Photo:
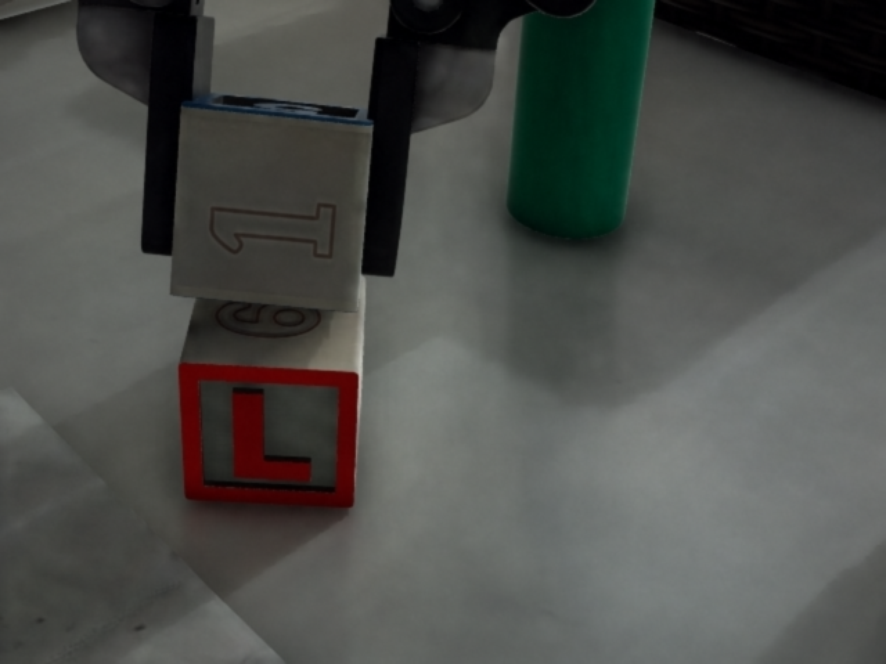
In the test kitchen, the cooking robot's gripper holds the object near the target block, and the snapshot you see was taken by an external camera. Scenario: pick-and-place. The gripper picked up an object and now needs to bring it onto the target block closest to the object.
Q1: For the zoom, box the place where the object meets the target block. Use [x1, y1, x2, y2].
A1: [80, 50, 590, 560]
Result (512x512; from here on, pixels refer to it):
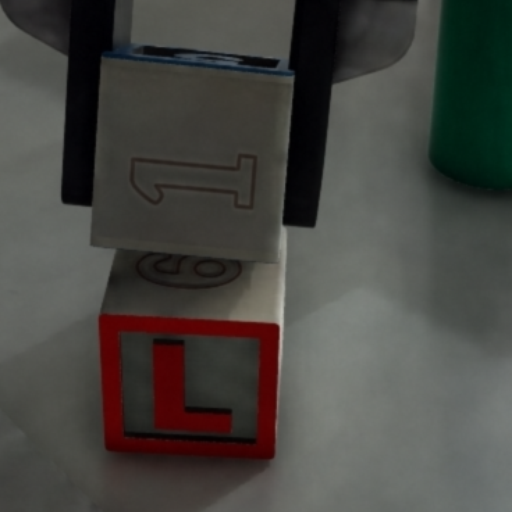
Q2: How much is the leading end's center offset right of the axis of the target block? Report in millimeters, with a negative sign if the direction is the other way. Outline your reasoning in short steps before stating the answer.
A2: Leading end at (192, 237), target block at (197, 267)
Gap along the axis ≈ 8.0 mm
Pushed straight on, it lands at (192, 277)
Its miss has a component of 5.6 px left
Scale that way ≈ 5.98 px/mm
Offset = 5.6 / 5.98 = 0.9 mm
Answer: -0.9
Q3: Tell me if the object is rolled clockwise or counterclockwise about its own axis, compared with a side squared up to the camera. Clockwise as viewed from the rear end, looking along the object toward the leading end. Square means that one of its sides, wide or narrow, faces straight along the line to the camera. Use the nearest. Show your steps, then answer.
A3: Across its leading end, its midline runs from (102, 229) to (280, 246)
Square to the camera, that would run from (102, 230) to (280, 244)
So it's rolled about 4° clockwise
Answer: Clockwise
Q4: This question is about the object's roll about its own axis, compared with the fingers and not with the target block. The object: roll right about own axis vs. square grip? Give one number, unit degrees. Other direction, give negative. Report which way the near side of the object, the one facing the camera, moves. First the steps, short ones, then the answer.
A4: Across its leading end, its midline runs from (102, 229) to (280, 246)
Square in the fingers, that would run from (102, 229) to (280, 246)
So it's rolled about 0°
Answer: 0
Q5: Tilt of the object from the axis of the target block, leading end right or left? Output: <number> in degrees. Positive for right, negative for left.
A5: -4
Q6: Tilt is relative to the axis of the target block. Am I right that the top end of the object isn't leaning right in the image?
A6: No
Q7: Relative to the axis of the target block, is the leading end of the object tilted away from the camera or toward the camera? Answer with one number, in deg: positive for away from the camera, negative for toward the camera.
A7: -22
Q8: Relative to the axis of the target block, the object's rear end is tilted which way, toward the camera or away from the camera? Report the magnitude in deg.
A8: Away, 22 deg
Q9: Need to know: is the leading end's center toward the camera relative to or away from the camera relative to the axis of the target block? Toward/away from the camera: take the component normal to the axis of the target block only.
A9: Toward
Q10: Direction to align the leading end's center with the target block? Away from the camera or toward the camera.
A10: Away
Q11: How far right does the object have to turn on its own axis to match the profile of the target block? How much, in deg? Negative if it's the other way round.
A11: +1
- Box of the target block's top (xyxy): [97, 215, 287, 323]
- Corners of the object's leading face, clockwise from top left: (115, 213), (283, 229), (278, 264), (88, 246)
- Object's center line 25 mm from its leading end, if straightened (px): (192, 101)
